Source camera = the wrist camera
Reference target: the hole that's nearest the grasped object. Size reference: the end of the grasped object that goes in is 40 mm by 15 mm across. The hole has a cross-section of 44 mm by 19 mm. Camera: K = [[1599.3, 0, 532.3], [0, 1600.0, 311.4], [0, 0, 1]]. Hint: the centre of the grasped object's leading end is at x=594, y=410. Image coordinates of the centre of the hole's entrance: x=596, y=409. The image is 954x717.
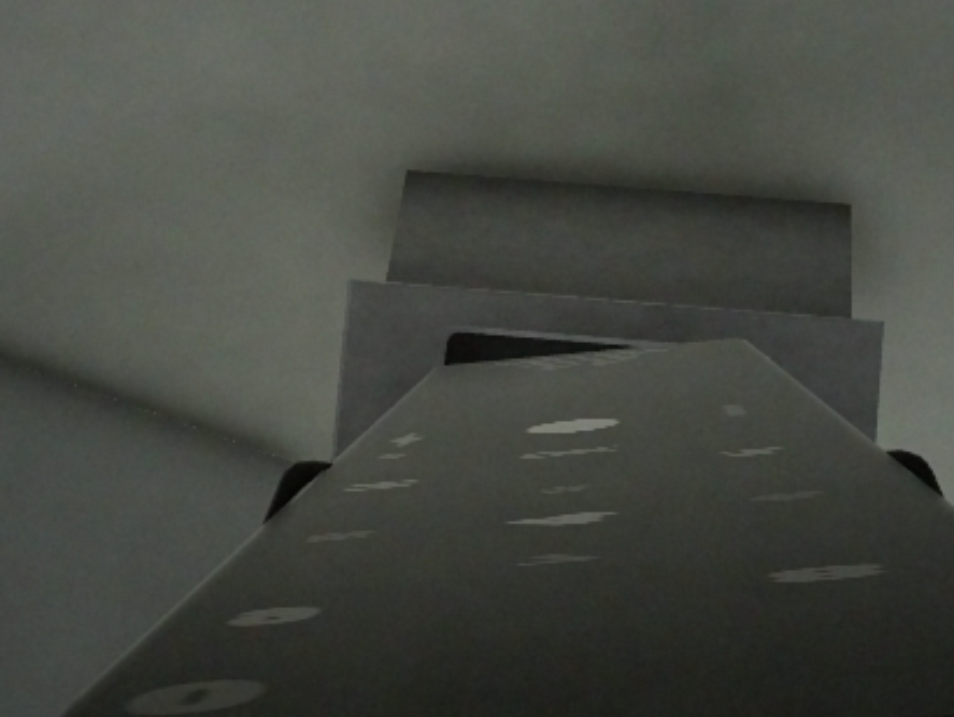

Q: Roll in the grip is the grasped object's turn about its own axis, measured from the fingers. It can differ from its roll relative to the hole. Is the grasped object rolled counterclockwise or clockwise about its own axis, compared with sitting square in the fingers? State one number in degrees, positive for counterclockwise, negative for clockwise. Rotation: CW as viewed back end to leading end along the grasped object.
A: +5
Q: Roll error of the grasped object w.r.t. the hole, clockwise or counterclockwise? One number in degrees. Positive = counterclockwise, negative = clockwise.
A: +10
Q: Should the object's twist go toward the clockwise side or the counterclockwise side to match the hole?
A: clockwise
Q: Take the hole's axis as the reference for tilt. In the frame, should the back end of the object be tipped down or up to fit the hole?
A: up
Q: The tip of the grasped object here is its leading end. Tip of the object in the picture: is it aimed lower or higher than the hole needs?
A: higher
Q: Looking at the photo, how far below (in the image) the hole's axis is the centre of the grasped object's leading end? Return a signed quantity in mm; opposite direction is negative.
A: 0
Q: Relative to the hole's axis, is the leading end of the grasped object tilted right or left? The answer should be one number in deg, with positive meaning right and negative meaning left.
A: -1
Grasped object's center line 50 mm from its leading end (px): x=594, y=474
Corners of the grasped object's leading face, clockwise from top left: x=431, y=365, x=747, y=336, x=758, y=456, x=443, y=484
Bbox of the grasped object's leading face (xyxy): [431, 336, 758, 484]
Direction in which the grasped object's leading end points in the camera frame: [0.04, -0.06, 1.00]
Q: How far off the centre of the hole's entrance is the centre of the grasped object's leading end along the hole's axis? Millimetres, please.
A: Unclear from nearly end-on: about 0 to 12 mm. A look from the side would help.
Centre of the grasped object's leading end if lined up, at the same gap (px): x=595, y=408
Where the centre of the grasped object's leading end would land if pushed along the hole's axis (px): x=596, y=412
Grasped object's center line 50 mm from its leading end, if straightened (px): x=584, y=400
